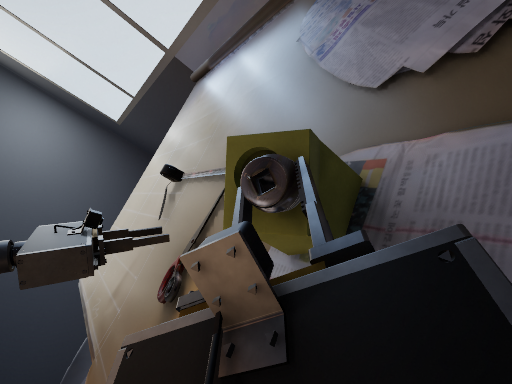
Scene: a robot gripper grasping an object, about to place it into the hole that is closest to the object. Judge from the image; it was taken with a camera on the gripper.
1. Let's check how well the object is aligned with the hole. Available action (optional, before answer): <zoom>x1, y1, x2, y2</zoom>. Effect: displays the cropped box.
<zoom>180, 100, 370, 290</zoom>
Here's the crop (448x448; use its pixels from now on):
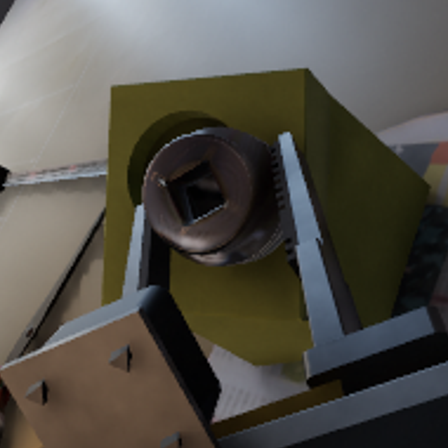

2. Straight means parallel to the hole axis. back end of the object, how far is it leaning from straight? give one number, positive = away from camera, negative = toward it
-3°

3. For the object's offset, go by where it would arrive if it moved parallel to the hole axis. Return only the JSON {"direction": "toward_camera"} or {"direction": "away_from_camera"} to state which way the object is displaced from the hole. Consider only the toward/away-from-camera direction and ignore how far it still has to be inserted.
{"direction": "toward_camera"}

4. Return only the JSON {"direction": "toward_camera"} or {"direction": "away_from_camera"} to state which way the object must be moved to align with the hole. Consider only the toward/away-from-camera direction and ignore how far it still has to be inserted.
{"direction": "away_from_camera"}

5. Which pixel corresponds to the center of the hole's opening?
(183, 173)

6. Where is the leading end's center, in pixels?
(235, 199)

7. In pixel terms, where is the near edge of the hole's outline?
(240, 192)

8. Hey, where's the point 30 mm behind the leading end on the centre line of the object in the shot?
(205, 195)

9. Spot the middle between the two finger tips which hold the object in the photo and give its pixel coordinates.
(219, 185)

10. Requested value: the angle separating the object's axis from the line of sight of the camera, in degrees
17°

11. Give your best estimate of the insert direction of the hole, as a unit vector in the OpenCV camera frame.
[0.41, 0.08, 0.91]

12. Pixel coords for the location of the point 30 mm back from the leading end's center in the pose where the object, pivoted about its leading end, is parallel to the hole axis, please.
(201, 189)

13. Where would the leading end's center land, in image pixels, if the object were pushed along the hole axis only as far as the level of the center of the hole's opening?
(237, 200)
